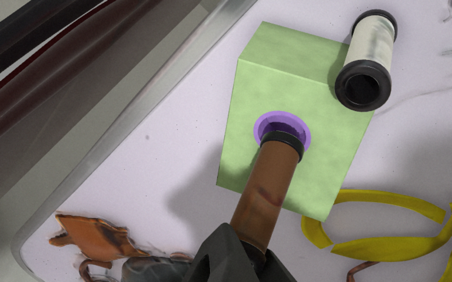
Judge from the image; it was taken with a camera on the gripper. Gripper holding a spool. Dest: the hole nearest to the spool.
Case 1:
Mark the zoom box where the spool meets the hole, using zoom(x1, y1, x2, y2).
zoom(170, 60, 350, 240)
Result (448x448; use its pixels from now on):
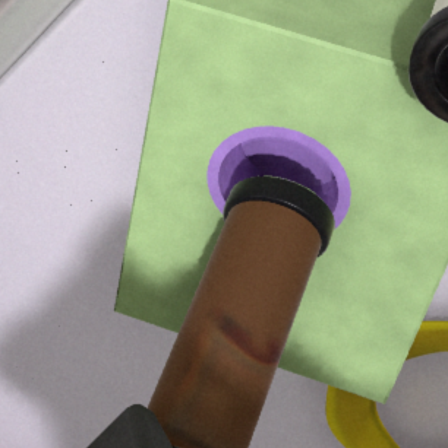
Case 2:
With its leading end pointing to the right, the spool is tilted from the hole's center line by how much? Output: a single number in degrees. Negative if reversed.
1
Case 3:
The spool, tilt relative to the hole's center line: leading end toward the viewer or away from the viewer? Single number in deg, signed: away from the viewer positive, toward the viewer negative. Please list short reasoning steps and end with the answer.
Leading end at [282, 209]
30 mm back along its center line: [224, 357]
If it were straight, that would be at [238, 327]
The difference has a component of 39.1 px away from the viewer
At about 4.48 px/mm, that's 39.1 / 4.48 = 8.7 mm
Its back end leans asin(8.7 / 30) = 17° that way, so its leading end points toward the viewer
=> -17
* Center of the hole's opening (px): [277, 187]
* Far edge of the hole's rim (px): [261, 230]
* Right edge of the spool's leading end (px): [334, 228]
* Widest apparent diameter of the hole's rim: 123 px
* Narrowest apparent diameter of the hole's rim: 95 px
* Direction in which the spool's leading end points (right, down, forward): [0.37, -0.77, 0.52]
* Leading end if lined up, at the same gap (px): [270, 205]
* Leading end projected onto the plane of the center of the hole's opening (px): [289, 191]
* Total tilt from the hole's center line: 17 degrees
